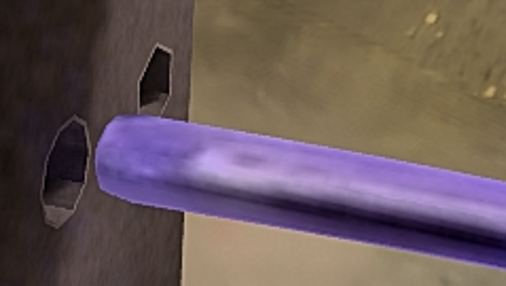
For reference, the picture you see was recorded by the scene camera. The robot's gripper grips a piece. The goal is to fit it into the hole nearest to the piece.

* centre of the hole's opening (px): (66, 172)
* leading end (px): (102, 151)
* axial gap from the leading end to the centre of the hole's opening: 3 mm
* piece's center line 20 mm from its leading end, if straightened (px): (362, 203)
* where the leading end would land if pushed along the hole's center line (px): (64, 144)
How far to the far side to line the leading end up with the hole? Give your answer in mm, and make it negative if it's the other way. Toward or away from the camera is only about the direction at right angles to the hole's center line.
2
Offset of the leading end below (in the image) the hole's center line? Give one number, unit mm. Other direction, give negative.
-2
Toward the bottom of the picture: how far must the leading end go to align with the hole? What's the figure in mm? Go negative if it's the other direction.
2
